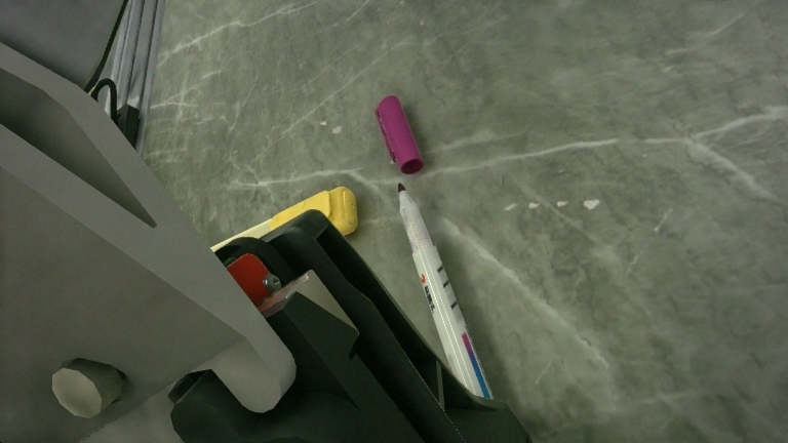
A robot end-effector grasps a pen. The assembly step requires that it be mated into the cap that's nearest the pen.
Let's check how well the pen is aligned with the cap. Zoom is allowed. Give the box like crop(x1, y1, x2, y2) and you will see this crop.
crop(360, 150, 470, 260)
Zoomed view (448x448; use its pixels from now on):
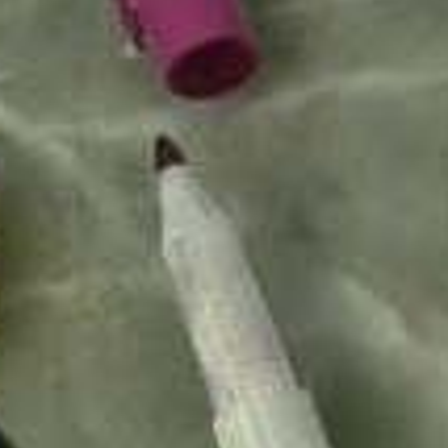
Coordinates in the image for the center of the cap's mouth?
(212, 69)
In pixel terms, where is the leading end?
(160, 136)
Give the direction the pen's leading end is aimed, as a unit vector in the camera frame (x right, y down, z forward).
[-0.28, -0.82, 0.50]
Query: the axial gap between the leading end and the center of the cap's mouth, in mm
8.1
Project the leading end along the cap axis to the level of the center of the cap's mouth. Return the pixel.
(139, 79)
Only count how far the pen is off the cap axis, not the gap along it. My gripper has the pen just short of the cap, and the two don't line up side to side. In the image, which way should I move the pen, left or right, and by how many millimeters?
Right, 7.8 mm
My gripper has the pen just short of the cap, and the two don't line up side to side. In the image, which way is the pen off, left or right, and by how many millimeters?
Left, 7.8 mm
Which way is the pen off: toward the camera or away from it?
Toward the camera, 3.0 mm.
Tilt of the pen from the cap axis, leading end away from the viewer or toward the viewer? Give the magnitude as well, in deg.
1° toward
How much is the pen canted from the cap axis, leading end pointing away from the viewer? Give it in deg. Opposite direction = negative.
-1
